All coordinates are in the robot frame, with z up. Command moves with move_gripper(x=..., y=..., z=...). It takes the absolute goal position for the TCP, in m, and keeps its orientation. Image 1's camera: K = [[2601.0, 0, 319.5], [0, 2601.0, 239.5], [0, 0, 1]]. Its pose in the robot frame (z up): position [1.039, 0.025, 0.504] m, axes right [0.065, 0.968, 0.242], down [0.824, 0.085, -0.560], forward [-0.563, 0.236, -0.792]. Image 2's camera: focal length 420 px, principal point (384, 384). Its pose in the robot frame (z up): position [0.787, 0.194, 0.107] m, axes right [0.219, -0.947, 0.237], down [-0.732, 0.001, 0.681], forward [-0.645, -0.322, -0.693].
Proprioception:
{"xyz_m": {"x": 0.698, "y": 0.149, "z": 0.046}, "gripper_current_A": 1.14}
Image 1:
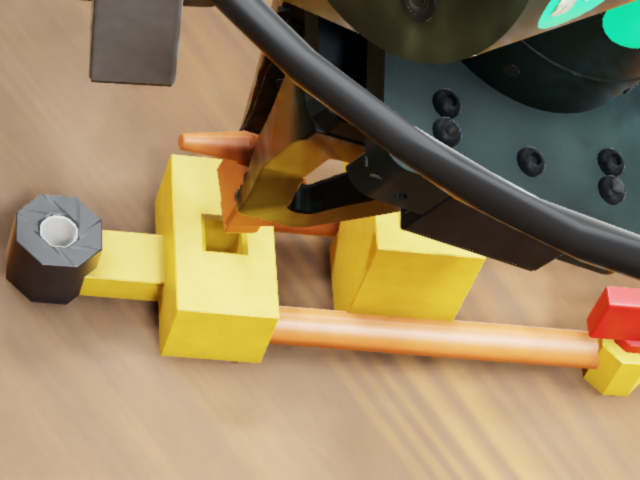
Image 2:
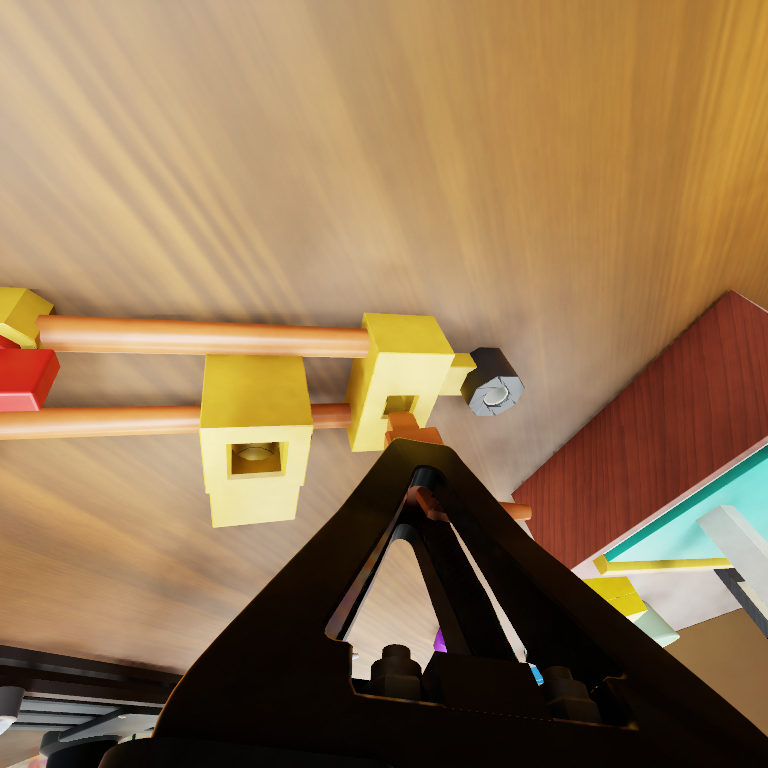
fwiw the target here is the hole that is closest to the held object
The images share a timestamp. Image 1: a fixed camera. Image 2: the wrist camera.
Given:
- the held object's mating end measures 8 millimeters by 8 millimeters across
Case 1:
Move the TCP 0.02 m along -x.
move_gripper(x=0.678, y=0.149, z=0.046)
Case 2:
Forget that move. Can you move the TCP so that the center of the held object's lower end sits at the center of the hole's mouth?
move_gripper(x=0.699, y=0.147, z=0.042)
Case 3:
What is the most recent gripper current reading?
1.14 A
